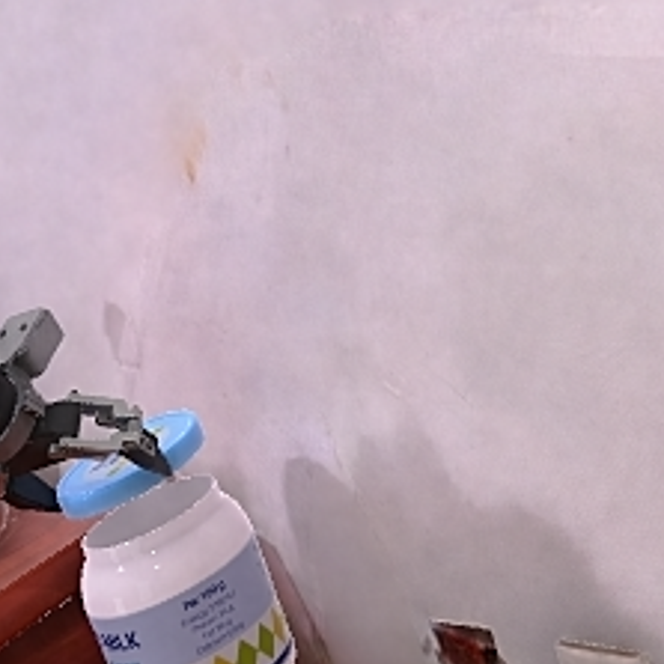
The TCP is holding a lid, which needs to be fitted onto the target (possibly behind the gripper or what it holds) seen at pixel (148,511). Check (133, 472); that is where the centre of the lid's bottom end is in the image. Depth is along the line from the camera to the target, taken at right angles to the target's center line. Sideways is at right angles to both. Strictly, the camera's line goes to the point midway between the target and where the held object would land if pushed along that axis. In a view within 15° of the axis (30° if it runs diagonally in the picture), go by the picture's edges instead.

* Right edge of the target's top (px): (215, 478)
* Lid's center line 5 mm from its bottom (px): (131, 466)
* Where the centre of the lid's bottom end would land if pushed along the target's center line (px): (147, 511)
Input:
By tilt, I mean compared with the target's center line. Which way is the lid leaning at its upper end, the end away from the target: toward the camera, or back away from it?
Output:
Toward the camera
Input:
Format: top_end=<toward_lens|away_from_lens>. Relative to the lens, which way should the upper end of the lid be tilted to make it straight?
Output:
top_end=away_from_lens
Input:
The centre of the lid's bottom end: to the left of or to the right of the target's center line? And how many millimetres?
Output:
1 mm left
